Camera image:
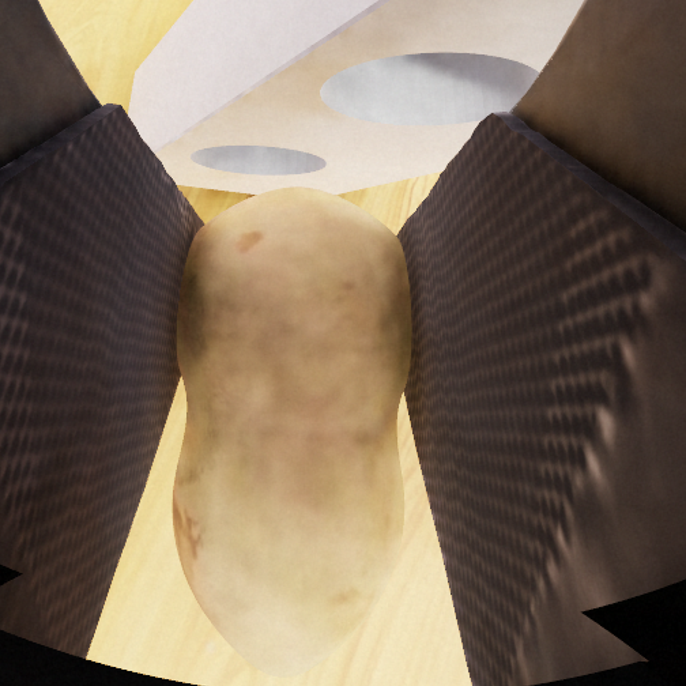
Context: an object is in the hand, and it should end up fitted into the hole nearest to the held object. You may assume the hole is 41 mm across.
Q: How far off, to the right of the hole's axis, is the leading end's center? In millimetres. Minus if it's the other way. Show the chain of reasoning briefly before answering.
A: Leading end at [300, 188], hole at [428, 95]
Gap along the axis ≈ 18.4 mm
Pushed straight in, it lands at [304, 87]
Its miss has a component of 124.0 px to the left
Scale that way ≈ 5.37 px/mm
Offset = 124.0 / 5.37 = 23.1 mm
Final answer: -23.1
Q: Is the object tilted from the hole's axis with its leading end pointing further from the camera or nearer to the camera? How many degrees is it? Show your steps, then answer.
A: If it were straight, the object would be seen about 81° from end-on
It's seen about 80° from end-on
Its rear end leans 81 - 80 = 1° nearer to the camera, so its leading end points further from the camera
Final answer: Further, 1°
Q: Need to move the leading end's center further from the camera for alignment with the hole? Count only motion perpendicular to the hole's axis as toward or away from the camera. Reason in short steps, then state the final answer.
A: Leading end at [300, 188], hole at [428, 95]
Gap along the axis ≈ 18.4 mm
Pushed straight in, it lands at [304, 87]
Its miss has a component of 8.9 px nearer to the camera
Scale that way ≈ 1.78 px/mm
Offset = 8.9 / 1.78 = 5.0 mm
Final answer: Yes
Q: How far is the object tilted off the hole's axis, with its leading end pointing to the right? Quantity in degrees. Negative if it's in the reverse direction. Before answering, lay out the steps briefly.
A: Leading end at [300, 188]
50 mm back along its center line: [285, 571]
If it were straight, that would be at [287, 570]
The difference has a component of 1.8 px to the left
At about 7.46 px/mm, that's 1.8 / 7.46 = 0.2 mm
Its rear end leans asin(0.2 / 50) = 0° that way
Final answer: 0
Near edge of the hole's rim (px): [441, 52]
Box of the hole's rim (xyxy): [320, 52, 545, 125]
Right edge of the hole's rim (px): [542, 95]
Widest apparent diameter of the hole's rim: 226 px
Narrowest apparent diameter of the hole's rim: 73 px
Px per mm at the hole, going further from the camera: 1.8
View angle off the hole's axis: 71°
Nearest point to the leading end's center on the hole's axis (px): [435, 195]
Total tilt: 1°
